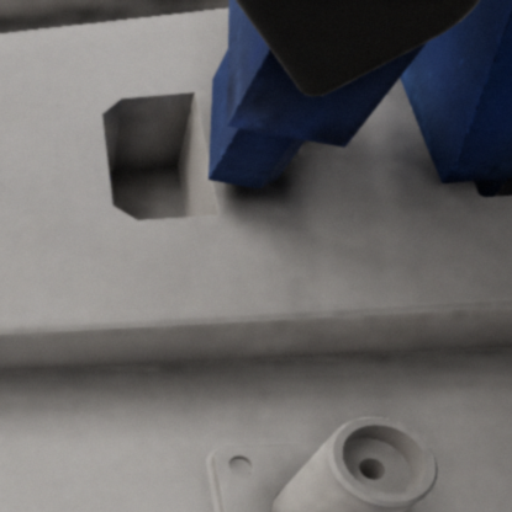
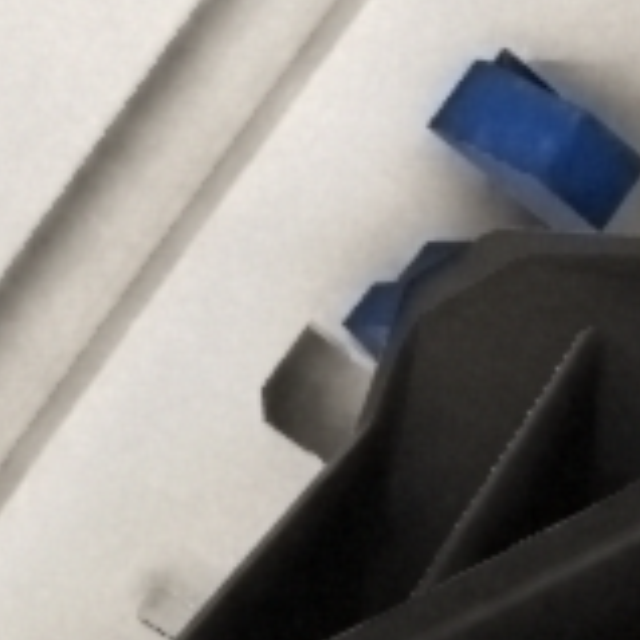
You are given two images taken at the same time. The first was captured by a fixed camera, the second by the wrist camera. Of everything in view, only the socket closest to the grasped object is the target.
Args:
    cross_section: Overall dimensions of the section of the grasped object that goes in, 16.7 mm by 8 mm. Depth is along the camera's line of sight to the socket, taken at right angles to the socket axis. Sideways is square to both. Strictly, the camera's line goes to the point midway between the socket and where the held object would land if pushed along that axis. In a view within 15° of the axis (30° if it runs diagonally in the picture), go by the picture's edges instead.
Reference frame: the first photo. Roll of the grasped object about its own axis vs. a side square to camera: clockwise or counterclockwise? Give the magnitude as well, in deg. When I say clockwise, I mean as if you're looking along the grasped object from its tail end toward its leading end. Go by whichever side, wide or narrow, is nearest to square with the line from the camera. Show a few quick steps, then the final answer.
Across its leading end, its midline runs from (210, 127) to (277, 140)
Square to the camera, that would run from (212, 119) to (274, 148)
So it's rolled about 21° counterclockwise
=> 21° counterclockwise
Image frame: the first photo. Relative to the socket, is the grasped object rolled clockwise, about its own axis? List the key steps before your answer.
Across its leading end, its midline runs from (210, 127) to (277, 140)
Matched to the socket, that would run from (210, 131) to (276, 135)
So it's rolled about 10° clockwise
=> Yes
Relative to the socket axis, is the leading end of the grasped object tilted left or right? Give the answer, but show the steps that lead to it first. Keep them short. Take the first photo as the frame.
Leading end at (243, 133)
10 mm back along its center line: (291, 53)
If it were straight, that would be at (271, 53)
The difference has a component of 20.0 px right
At about 10.34 px/mm, that's 20.0 / 10.34 = 1.9 mm
Its tail end leans asin(1.9 / 10) = 11° that way, so its leading end points left
=> Left
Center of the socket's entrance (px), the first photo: (156, 154)
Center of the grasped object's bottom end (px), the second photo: (411, 349)
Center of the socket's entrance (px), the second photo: (349, 414)
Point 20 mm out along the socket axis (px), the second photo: (434, 460)
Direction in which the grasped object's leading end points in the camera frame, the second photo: [-0.55, 0.00, 0.84]
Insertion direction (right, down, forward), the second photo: [-0.44, -0.16, 0.88]
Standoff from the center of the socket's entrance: 2.3 mm
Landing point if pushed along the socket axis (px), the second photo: (401, 344)
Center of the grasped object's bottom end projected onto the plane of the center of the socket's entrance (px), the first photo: (238, 149)
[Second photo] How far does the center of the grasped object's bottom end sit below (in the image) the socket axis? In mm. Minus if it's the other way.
-9.1
